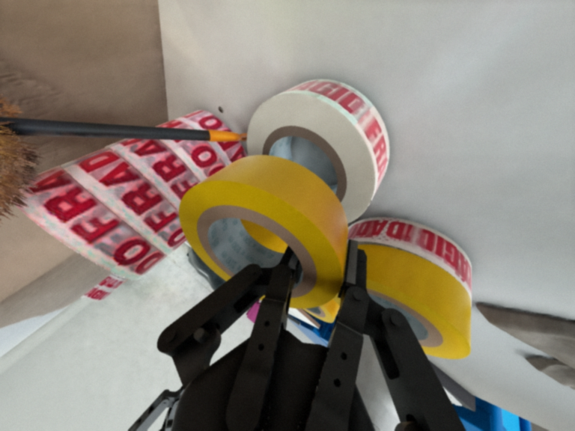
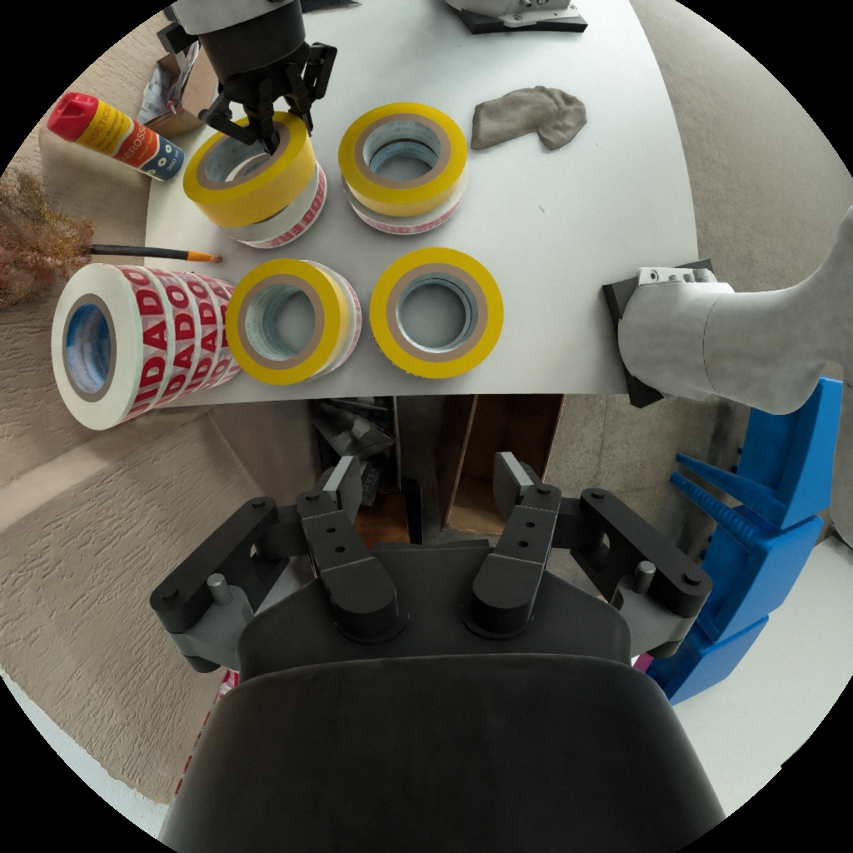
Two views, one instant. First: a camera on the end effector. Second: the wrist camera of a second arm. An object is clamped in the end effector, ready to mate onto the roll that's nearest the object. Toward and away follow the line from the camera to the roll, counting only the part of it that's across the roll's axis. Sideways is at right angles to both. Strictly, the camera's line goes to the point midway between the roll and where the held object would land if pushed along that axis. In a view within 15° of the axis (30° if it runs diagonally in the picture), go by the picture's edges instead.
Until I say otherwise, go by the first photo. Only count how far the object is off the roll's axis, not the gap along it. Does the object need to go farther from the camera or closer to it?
Closer to the camera, by 14.9 mm.
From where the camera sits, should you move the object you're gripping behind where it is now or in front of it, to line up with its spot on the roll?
In front
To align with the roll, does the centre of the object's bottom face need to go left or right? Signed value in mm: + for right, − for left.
-14.4
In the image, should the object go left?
Yes
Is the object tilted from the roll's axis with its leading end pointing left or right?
Left
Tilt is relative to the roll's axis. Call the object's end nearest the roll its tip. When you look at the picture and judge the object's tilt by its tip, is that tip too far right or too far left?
The tip is too far left.
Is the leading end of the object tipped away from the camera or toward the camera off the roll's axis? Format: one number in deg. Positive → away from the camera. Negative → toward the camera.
17
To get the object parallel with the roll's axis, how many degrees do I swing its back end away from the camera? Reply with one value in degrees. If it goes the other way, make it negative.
17
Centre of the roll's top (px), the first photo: [299, 176]
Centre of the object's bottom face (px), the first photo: [275, 224]
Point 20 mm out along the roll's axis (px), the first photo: [288, 187]
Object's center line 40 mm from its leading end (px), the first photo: [254, 257]
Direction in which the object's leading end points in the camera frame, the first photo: [0.35, -0.59, 0.73]
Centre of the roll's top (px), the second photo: [261, 187]
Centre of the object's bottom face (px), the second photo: [255, 177]
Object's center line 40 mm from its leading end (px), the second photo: [242, 153]
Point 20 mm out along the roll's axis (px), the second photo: [254, 181]
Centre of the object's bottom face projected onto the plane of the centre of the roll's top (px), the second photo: [274, 193]
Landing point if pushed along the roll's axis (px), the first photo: [303, 193]
